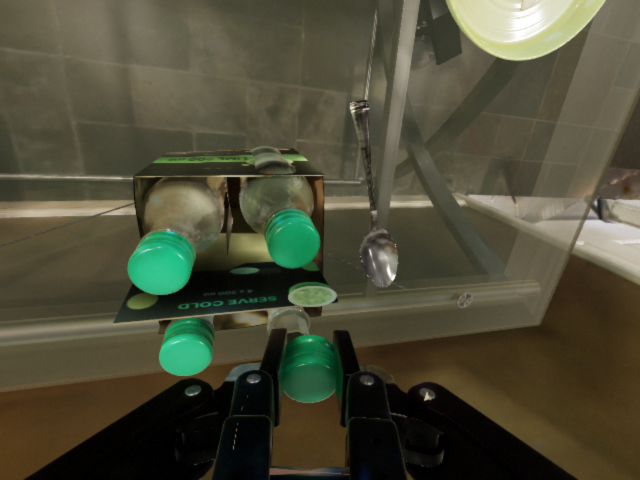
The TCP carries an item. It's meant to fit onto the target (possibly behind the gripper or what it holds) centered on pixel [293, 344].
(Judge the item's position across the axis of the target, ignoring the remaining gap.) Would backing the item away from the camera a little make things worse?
No
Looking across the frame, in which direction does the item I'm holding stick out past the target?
To the right.
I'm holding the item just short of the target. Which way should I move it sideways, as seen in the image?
Left.
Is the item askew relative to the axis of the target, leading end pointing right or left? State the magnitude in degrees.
12.1° right
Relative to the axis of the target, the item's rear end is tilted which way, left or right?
left
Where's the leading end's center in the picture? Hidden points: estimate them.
(309, 354)
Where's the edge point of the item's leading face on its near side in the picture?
(304, 334)
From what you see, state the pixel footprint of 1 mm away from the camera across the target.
1.4
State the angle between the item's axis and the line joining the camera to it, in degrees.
44.8
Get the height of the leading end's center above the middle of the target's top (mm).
22.3
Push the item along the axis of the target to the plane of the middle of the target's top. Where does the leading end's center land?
(300, 324)
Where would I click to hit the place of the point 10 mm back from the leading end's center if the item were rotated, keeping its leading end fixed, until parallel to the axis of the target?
(314, 370)
